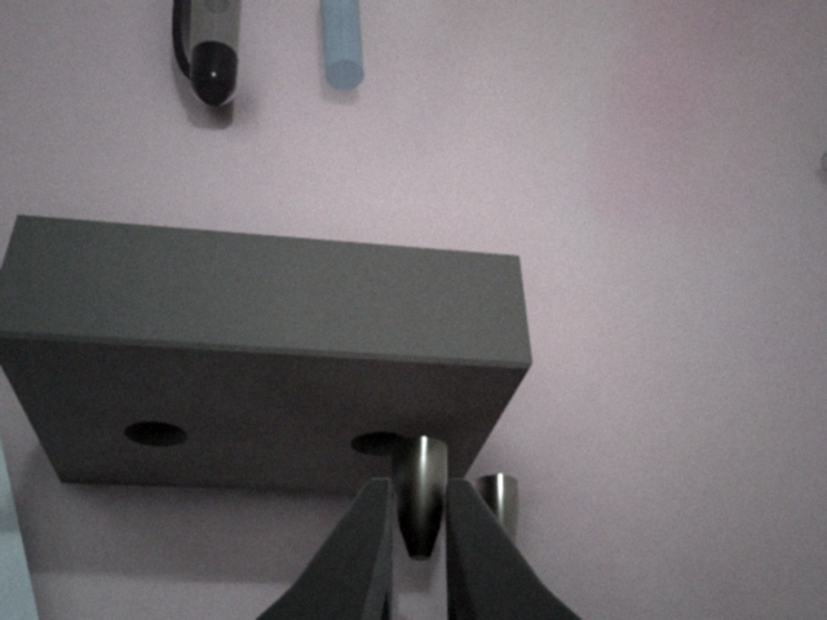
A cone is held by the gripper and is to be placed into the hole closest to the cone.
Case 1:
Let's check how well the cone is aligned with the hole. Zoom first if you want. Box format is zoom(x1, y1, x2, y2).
zoom(290, 330, 550, 590)
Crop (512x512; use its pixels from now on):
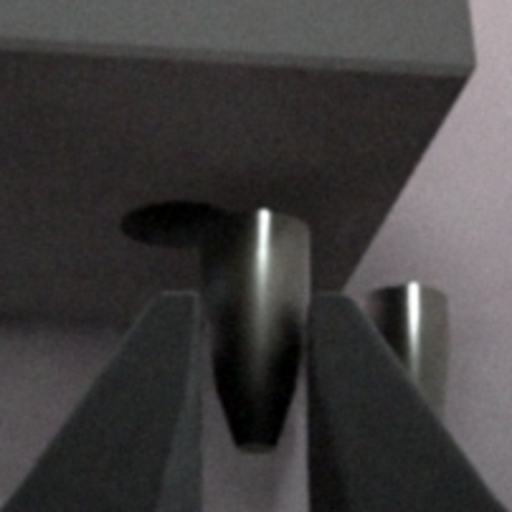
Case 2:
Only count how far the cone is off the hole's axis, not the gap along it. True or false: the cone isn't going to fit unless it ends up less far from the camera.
False
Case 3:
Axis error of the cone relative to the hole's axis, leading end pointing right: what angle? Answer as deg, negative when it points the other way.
+1.2
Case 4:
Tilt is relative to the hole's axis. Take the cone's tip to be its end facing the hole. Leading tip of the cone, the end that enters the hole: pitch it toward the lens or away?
Away
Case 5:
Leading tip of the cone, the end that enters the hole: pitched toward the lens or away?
Toward the lens
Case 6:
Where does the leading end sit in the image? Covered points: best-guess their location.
(254, 227)
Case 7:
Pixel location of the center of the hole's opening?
(177, 224)
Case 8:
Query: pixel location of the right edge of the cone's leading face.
(308, 227)
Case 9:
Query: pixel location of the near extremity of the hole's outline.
(176, 200)
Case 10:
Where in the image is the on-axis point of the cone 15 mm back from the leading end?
(256, 434)
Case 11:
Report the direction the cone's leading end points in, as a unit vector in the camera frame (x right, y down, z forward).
[-0.01, -0.86, 0.51]
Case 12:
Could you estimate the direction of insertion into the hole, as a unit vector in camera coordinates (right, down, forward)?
[-0.03, -0.84, 0.54]
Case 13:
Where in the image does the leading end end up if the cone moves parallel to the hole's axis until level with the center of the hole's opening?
(253, 202)
